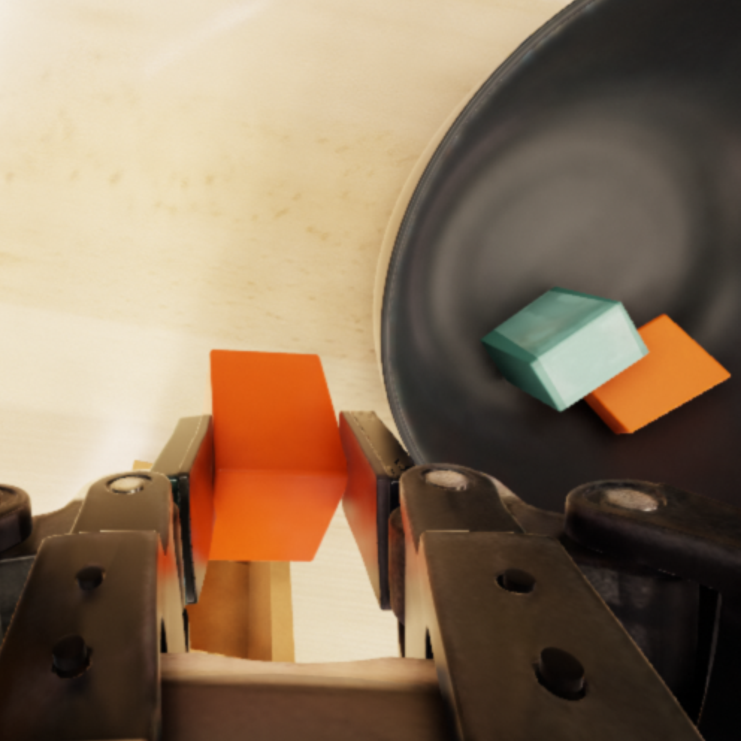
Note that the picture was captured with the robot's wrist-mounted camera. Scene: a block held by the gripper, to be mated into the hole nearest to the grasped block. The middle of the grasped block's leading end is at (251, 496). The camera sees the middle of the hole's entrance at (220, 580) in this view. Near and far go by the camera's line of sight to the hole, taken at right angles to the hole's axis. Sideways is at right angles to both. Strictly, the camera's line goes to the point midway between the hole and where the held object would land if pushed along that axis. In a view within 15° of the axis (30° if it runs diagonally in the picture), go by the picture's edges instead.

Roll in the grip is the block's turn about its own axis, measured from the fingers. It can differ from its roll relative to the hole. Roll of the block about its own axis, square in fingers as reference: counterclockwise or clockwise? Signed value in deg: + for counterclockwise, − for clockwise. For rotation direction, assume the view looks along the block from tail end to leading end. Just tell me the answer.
5
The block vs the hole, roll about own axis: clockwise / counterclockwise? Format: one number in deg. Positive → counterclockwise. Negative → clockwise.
6
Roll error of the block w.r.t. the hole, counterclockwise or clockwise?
counterclockwise
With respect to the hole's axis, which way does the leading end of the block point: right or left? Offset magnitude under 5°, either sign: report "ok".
right
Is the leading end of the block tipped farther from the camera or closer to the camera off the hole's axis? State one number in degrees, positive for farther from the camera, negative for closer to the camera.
6
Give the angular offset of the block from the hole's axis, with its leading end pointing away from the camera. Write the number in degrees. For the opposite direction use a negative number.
6
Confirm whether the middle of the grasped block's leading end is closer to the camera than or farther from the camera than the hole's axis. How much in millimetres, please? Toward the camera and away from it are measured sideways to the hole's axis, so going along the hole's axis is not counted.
farther, 10.3 mm
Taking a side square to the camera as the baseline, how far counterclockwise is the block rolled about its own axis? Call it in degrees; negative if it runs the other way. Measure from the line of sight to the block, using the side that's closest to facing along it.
17
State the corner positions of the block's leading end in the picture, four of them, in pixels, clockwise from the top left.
(198, 440), (292, 443), (313, 563), (200, 561)
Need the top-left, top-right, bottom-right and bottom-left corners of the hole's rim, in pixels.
(177, 511), (269, 530), (272, 663), (160, 643)
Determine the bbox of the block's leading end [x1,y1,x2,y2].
[198, 440, 313, 563]
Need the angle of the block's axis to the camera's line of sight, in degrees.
34°
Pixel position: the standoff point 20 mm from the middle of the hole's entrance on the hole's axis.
(240, 543)
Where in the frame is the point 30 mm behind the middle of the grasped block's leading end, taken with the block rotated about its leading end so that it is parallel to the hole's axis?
(288, 421)
